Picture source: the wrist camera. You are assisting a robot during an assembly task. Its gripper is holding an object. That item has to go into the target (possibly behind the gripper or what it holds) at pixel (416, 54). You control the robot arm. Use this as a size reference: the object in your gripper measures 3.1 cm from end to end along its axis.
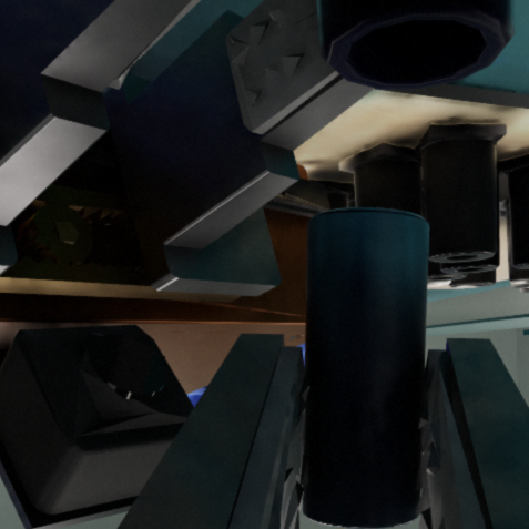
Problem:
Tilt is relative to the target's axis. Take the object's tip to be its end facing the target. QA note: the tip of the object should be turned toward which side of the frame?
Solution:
Left

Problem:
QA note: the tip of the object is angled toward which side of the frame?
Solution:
Right

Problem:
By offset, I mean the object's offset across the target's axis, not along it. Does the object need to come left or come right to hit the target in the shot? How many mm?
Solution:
Right, 5.6 mm

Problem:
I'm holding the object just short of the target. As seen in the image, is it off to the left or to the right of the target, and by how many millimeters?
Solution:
To the left, 5.6 mm
